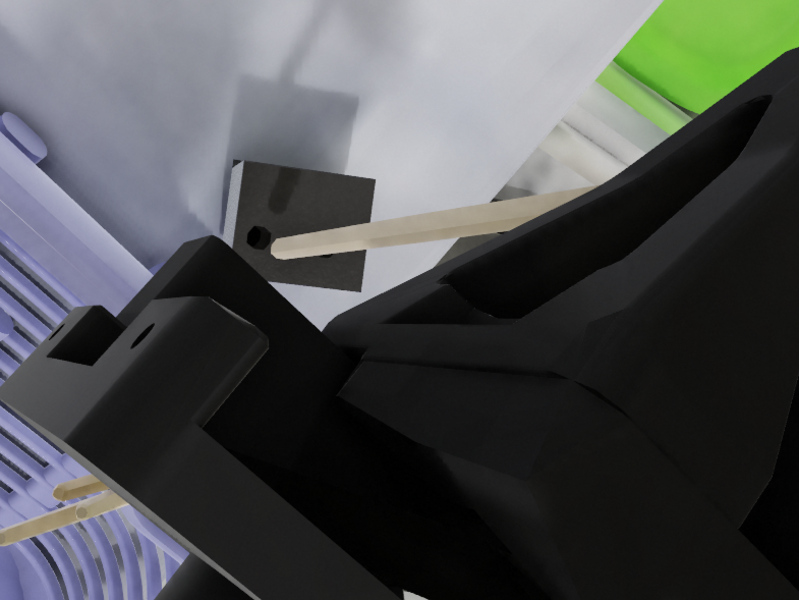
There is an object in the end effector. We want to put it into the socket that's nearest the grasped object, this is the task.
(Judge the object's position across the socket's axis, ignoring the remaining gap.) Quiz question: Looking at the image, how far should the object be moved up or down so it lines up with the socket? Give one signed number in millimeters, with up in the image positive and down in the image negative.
+2.9 mm
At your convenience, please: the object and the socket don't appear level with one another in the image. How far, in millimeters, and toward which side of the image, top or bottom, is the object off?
Toward the bottom, 2.9 mm
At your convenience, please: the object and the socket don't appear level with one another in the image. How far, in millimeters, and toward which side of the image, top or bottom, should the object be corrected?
Toward the top, 2.9 mm
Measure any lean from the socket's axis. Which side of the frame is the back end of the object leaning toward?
Right
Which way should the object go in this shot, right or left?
It should go left.
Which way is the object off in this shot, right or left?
It's off to the right.
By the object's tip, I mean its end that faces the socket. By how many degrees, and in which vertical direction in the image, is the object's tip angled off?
5° down
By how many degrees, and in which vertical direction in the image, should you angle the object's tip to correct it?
5° up
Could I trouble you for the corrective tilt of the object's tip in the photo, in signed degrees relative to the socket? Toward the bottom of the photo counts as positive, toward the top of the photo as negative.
-5°
